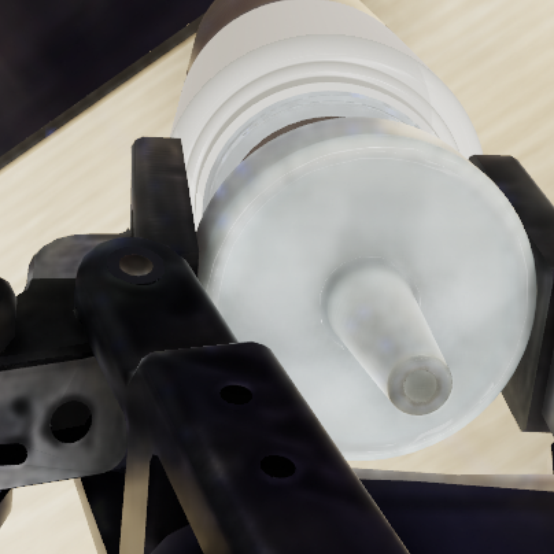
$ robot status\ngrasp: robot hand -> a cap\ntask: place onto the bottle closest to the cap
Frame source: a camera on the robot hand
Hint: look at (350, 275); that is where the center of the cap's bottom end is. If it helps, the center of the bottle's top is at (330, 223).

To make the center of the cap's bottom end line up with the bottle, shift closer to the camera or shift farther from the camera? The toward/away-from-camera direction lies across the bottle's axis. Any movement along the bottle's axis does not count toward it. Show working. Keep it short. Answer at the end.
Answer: Leading end at (350, 275), bottle at (330, 223)
Gap along the axis ≈ 18.2 mm
Pushed straight on, it lands at (338, 232)
Its miss has a component of 10.2 px farther from the camera
Scale that way ≈ 6.97 px/mm
Offset = 10.2 / 6.97 = 1.5 mm
Final answer: Closer

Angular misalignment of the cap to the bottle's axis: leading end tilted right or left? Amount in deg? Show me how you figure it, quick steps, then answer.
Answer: Leading end at (350, 275)
30 mm back along its center line: (412, 370)
If it were straight, that would be at (378, 375)
The difference has a component of 33.4 px right
At about 10.24 px/mm, that's 33.4 / 10.24 = 3.3 mm
Its tail end leans asin(3.3 / 30) = 6° that way, so its leading end points left
Final answer: 6° left

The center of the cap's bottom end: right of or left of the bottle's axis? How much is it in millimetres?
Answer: 0.8 mm right
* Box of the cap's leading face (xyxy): [188, 117, 511, 425]
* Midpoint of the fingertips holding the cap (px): (316, 201)
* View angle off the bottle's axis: 17°
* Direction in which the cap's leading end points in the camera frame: [-0.05, -0.19, 0.98]
